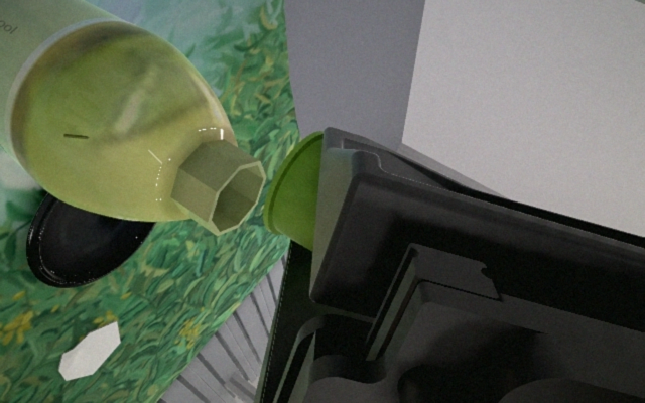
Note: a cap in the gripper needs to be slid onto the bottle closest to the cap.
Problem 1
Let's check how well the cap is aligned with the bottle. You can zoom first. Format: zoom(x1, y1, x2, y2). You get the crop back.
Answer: zoom(180, 30, 440, 290)
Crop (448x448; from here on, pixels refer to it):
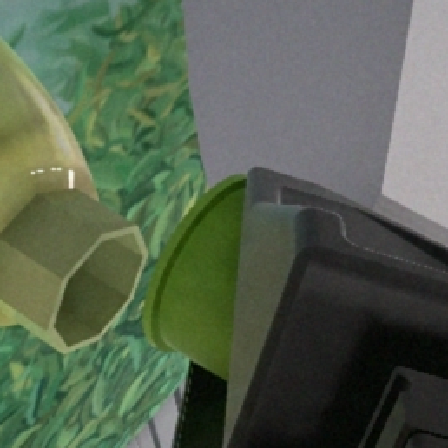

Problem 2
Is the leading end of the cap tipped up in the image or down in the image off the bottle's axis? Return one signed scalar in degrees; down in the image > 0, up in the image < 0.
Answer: 1.2

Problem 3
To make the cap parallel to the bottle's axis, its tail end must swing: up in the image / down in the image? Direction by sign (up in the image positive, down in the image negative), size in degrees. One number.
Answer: -1.2

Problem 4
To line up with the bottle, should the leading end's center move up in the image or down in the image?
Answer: Down

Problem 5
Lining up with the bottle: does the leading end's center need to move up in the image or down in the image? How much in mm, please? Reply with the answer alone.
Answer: 14 mm down

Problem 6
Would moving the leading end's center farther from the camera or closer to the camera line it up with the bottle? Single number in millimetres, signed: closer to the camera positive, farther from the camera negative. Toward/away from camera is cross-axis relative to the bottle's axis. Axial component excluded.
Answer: -7

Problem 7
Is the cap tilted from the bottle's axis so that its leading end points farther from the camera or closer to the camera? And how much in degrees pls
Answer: 0.9° farther
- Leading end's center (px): (205, 263)
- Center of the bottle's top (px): (100, 290)
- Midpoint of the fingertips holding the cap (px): (259, 265)
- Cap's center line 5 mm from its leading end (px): (229, 276)
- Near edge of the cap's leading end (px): (170, 235)
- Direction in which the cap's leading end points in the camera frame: [-0.81, -0.47, 0.34]
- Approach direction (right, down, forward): [-0.81, -0.49, 0.33]
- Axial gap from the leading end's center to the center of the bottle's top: 17 mm
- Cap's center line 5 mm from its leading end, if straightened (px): (229, 277)
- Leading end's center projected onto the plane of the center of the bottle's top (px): (126, 215)
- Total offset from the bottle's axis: 15 mm
